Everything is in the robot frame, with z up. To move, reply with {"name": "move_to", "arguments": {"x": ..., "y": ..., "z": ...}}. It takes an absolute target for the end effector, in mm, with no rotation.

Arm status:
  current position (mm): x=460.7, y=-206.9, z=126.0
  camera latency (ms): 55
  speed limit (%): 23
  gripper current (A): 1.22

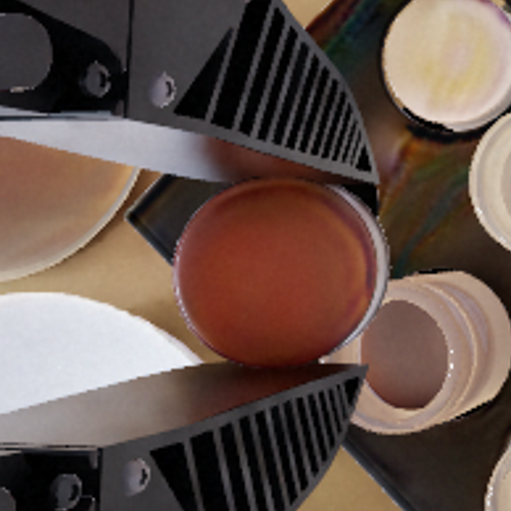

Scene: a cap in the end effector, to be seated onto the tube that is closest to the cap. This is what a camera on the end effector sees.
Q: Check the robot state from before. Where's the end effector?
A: x=460.7, y=-206.9, z=126.0
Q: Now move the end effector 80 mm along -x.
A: {"name": "move_to", "arguments": {"x": 380.7, "y": -206.9, "z": 126.0}}
